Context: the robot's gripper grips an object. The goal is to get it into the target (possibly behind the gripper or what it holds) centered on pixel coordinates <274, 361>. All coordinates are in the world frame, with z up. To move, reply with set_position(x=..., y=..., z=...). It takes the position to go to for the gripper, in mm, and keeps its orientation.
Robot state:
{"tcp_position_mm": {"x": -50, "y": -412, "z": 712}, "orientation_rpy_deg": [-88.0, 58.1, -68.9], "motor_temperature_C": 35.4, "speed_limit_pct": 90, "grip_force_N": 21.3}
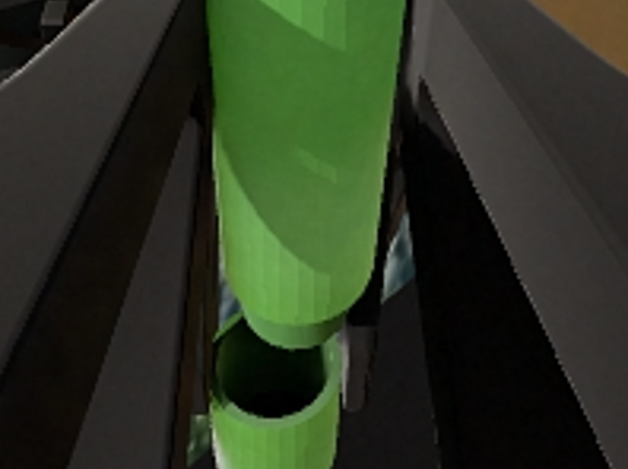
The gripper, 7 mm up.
set_position(x=-50, y=-412, z=719)
